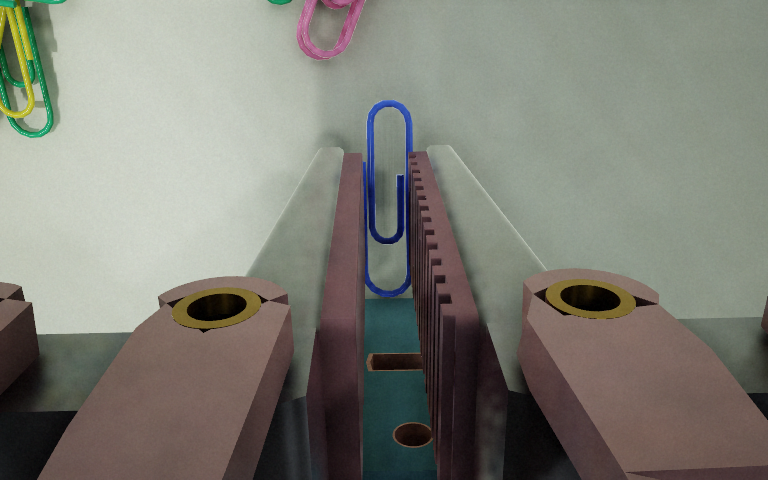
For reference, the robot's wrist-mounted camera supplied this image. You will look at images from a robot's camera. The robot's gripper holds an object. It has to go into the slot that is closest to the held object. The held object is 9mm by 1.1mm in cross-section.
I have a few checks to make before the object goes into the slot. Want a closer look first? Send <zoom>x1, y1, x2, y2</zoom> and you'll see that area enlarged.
<zoom>210, 110, 530, 430</zoom>
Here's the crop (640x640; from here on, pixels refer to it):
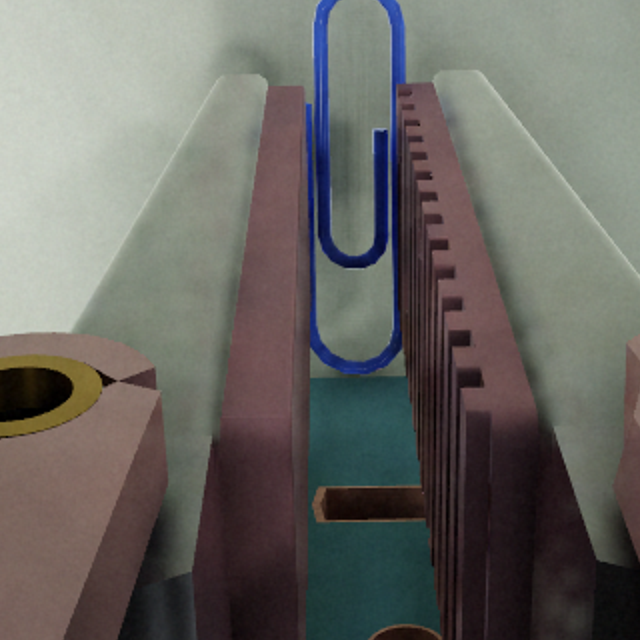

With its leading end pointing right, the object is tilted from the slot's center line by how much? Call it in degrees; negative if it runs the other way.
0

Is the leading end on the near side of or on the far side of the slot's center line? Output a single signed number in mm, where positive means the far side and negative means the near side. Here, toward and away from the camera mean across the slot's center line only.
+3

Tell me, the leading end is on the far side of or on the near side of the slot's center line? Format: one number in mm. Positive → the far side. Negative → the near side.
+3

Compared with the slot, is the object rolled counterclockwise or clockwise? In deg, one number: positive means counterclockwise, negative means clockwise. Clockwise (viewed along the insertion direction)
-9

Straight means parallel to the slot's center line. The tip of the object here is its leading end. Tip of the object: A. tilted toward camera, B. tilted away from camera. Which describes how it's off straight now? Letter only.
A

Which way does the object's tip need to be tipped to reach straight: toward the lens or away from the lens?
Away from the lens, by 3°.

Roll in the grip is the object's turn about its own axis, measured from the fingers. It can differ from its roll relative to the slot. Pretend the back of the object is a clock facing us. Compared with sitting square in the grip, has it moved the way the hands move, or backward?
It has moved the way the hands move, 11°.

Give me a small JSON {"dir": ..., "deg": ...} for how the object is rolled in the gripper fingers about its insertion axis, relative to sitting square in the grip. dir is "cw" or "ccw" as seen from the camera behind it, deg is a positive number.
{"dir": "cw", "deg": 11}

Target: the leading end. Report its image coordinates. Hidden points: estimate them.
(355, 374)

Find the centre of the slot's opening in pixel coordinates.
(396, 503)

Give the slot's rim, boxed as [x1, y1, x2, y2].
[319, 486, 475, 520]

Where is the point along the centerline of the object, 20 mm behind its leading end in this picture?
(351, 147)

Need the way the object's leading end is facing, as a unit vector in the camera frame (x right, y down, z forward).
[0.02, 0.96, 0.28]

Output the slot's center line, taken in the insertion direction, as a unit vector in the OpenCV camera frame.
[0.02, 0.94, 0.34]

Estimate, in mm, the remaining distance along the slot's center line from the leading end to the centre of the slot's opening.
11 mm

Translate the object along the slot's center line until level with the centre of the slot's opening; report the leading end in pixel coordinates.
(357, 488)
